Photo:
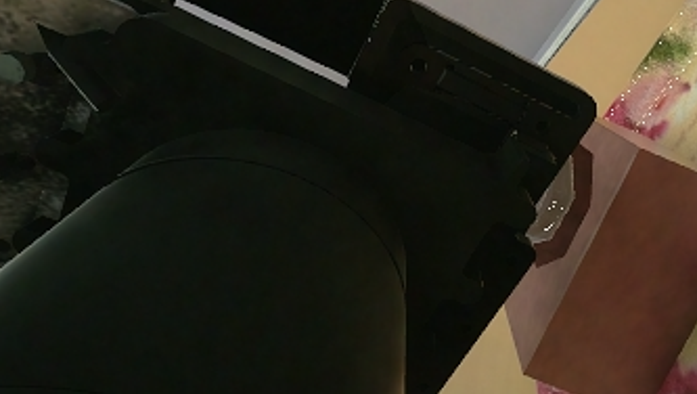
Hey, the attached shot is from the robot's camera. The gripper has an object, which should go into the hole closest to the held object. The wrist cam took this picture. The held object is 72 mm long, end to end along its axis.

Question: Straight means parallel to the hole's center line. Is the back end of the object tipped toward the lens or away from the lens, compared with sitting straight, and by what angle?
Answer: Toward the lens, 16.0°

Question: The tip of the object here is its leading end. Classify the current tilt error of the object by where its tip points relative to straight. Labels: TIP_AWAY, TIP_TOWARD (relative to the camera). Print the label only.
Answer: TIP_AWAY

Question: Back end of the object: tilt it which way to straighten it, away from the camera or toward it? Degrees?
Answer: Away from the camera, 16.0°

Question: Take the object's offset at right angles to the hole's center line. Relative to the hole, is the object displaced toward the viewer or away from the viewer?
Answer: Away from the viewer
